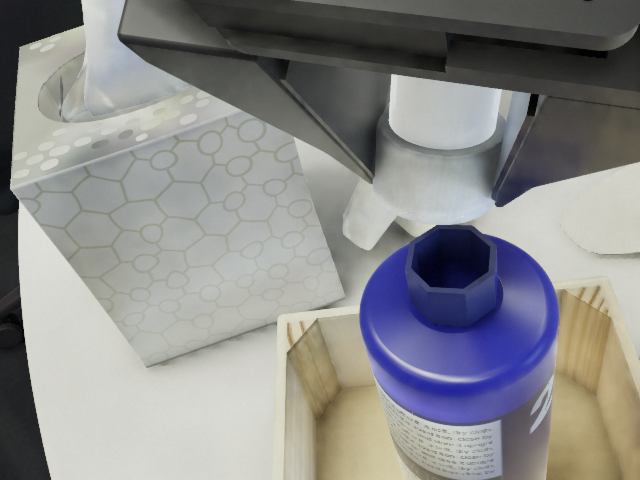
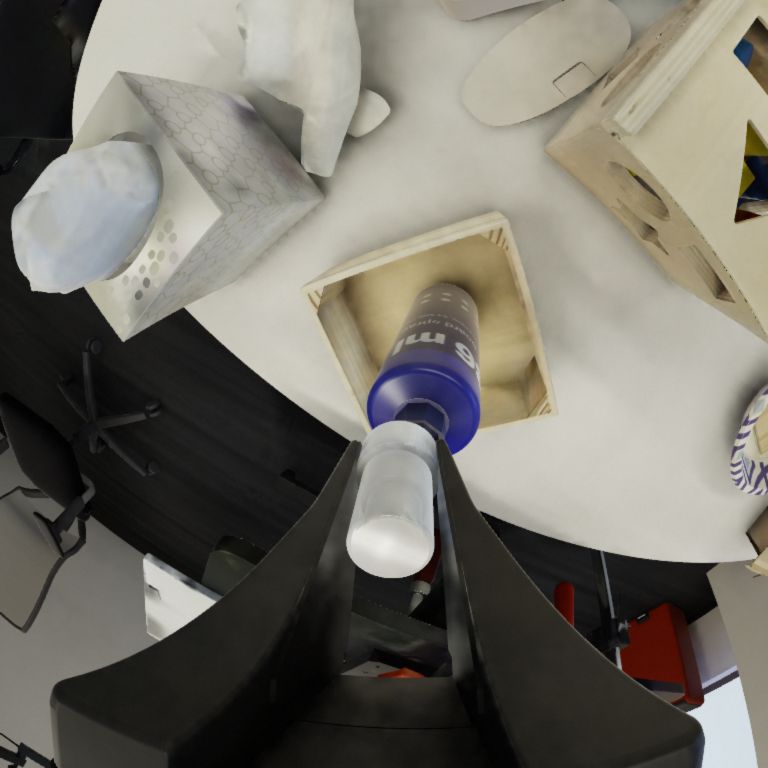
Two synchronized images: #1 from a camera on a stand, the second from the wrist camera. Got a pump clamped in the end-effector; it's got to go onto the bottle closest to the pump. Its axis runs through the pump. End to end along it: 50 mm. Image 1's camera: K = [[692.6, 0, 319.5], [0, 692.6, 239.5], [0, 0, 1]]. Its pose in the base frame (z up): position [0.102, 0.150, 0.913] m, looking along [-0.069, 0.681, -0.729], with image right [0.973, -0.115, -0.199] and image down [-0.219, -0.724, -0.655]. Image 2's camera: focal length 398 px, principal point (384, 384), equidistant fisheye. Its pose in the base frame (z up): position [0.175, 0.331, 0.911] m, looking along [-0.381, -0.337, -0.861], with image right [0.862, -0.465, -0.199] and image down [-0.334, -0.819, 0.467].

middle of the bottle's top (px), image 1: (450, 257)
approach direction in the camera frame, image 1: [0.20, 0.65, 0.73]
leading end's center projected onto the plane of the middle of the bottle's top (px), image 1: (440, 237)
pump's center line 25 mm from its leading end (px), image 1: (445, 85)
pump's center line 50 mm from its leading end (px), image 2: (389, 548)
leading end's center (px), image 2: (399, 456)
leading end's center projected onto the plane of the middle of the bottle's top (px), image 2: (406, 429)
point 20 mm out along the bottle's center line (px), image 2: (408, 475)
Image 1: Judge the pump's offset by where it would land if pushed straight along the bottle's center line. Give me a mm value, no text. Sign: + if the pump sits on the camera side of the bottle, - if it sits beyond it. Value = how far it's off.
-6.7
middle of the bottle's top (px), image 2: (416, 442)
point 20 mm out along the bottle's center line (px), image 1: (444, 198)
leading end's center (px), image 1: (434, 187)
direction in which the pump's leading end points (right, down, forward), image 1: [0.02, 0.77, 0.64]
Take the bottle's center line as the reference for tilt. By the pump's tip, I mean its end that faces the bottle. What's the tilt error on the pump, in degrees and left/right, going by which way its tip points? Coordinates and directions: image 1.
10° left
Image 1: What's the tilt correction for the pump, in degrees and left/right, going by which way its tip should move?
10° right
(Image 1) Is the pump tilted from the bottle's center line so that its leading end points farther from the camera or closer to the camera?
closer
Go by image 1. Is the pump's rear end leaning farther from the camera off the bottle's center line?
yes
